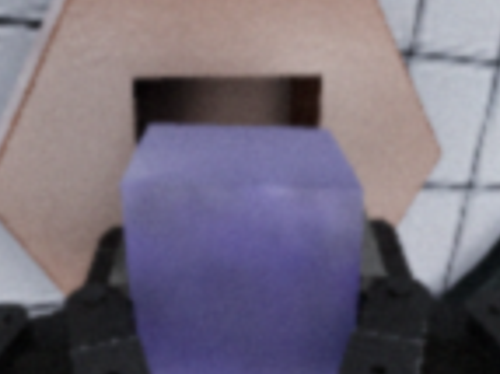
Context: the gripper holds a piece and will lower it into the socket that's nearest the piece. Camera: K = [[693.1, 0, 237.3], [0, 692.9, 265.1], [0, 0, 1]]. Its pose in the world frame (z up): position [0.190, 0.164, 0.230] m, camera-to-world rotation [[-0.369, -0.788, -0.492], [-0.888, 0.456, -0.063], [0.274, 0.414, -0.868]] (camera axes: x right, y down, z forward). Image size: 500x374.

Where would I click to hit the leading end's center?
[240, 214]
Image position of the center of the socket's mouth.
[230, 174]
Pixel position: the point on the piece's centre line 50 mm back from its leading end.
[236, 293]
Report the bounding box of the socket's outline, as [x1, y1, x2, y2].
[129, 68, 323, 274]
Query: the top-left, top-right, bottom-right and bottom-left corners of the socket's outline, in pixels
[129, 79], [323, 68], [314, 253], [143, 274]
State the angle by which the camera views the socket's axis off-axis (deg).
23°
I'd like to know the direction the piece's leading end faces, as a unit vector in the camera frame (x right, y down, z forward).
[0.02, -0.41, 0.91]
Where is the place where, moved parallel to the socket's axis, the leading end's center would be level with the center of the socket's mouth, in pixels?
[228, 199]
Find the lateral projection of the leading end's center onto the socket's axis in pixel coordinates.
[242, 187]
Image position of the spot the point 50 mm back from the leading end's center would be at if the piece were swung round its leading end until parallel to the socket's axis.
[303, 295]
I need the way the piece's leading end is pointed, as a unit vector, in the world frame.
[-0.14, -0.26, -0.96]
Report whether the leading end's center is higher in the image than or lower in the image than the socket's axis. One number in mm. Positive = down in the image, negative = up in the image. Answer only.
7.9
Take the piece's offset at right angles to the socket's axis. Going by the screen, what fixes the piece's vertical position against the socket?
Bring it higher
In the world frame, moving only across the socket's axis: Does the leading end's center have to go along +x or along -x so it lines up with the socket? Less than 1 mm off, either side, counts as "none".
+x
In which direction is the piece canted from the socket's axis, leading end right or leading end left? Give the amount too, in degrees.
Right, 17°
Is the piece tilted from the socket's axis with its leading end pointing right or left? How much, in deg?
Right, 17°
